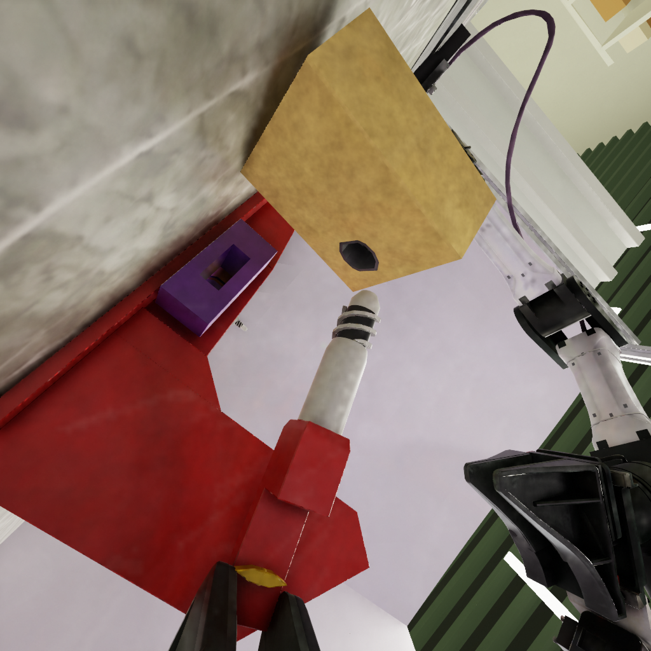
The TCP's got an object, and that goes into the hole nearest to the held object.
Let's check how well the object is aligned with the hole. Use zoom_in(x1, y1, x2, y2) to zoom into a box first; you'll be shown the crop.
zoom_in(270, 210, 520, 460)
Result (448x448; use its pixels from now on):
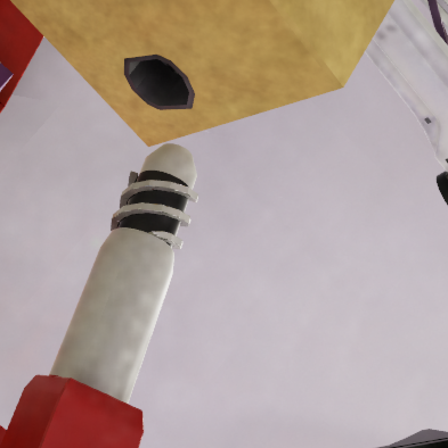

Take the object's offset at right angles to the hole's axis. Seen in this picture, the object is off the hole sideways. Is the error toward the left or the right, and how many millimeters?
Toward the right, 12 mm

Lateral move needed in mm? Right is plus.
-12 mm

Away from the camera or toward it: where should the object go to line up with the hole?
Away from it

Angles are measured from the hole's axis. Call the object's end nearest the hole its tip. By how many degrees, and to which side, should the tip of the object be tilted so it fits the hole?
13° to the right

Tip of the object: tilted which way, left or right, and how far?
13° to the left

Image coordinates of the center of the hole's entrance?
[158, 83]

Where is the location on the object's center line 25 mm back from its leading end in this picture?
[135, 262]

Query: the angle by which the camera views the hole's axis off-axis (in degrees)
55°

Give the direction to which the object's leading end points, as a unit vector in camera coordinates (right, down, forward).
[0.35, -0.86, 0.37]

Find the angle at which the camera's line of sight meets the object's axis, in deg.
61°

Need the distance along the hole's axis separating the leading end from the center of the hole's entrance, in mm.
16 mm

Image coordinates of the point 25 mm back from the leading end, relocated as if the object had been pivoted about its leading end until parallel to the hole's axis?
[110, 246]

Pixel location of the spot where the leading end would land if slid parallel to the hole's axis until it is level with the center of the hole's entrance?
[214, 97]
